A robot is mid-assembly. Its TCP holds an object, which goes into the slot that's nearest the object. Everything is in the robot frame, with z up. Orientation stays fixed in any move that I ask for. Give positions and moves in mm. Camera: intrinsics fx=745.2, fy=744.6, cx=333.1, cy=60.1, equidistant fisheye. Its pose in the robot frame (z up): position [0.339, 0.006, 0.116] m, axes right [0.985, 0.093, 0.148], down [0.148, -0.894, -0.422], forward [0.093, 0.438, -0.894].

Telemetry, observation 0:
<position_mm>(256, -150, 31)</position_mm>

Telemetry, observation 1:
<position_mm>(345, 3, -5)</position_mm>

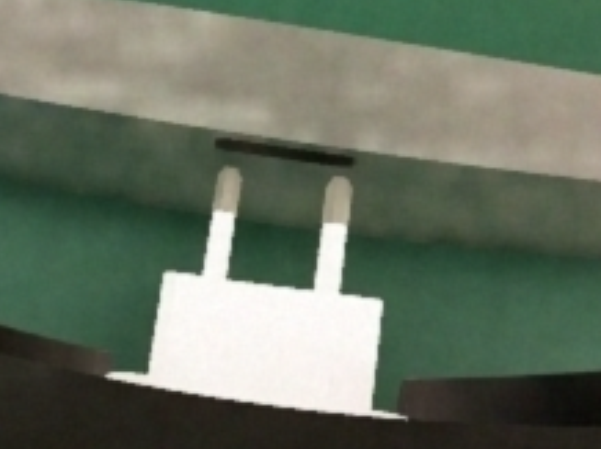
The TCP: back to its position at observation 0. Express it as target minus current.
(-89, -153, 36)
